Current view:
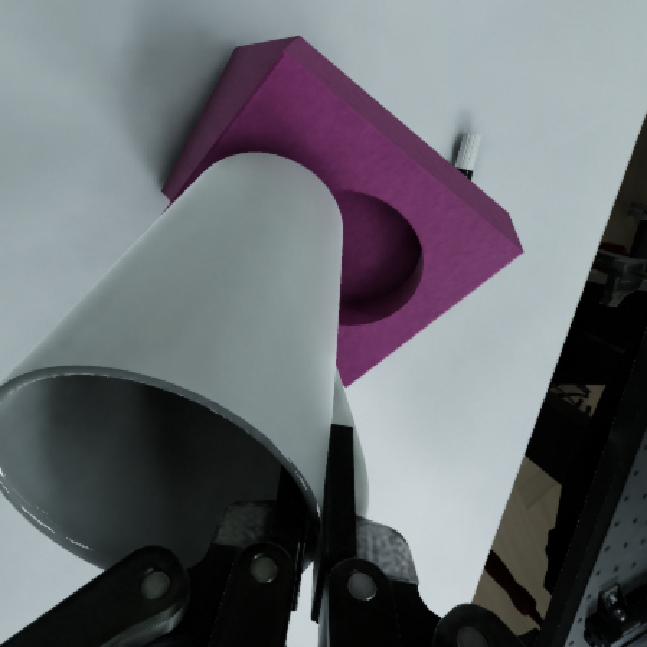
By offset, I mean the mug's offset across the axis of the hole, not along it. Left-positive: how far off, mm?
39 mm
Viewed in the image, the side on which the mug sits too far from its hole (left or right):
Left
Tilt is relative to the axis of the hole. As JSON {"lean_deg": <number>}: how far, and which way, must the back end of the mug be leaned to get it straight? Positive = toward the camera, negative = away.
{"lean_deg": 2.3}
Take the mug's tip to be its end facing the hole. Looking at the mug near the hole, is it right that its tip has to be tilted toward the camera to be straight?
No
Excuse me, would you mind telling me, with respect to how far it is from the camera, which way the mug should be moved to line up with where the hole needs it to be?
Farther from the camera
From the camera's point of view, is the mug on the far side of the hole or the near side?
The near side
